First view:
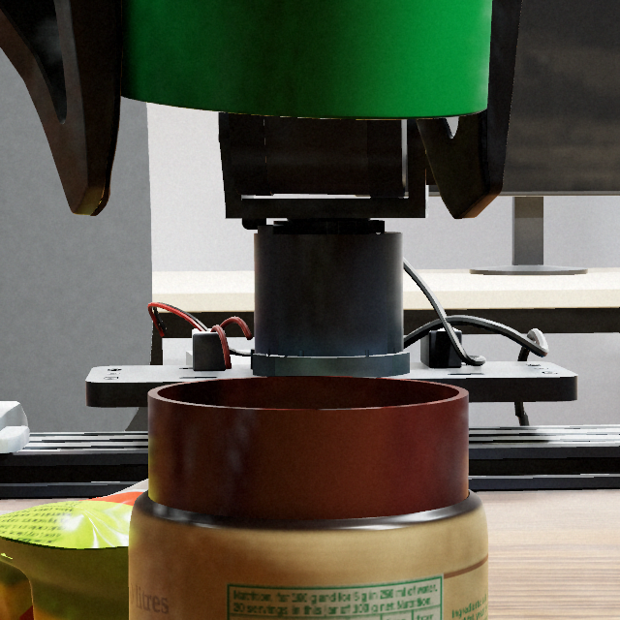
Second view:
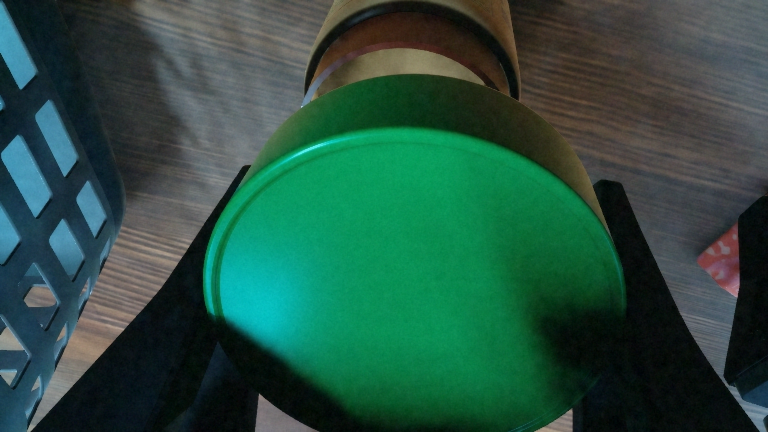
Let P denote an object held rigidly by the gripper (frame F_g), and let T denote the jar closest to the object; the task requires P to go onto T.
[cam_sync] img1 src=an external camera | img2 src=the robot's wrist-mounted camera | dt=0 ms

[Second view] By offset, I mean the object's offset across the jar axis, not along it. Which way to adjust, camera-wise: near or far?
Far.
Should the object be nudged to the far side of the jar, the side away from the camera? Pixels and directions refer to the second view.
Yes
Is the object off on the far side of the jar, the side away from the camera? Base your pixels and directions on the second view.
No
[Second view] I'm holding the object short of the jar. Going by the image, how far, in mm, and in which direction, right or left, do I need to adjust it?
5.0 mm, left
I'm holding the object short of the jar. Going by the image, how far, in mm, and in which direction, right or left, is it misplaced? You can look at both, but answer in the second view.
5.0 mm, right
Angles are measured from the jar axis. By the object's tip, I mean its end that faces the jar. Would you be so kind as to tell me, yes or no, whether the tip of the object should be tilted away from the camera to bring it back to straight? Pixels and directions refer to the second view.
No
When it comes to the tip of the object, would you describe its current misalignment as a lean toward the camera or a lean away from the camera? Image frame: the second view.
Away
